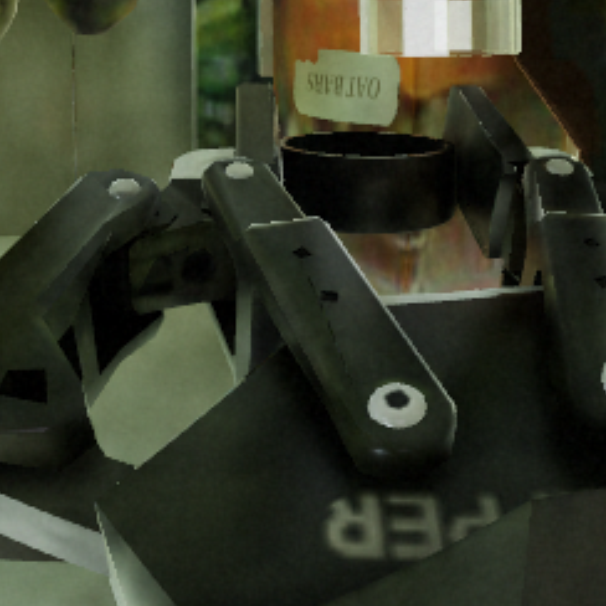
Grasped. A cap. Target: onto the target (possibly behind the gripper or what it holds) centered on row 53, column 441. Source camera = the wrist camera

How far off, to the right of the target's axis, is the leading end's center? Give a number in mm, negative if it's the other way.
-15.6

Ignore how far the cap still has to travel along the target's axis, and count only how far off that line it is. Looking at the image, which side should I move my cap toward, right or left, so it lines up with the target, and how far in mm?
Right, 15.6 mm
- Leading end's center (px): (365, 141)
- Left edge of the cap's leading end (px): (276, 139)
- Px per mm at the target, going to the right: 4.8
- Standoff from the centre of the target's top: 18.7 mm
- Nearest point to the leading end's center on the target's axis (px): (439, 144)
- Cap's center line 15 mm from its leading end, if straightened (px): (364, 210)
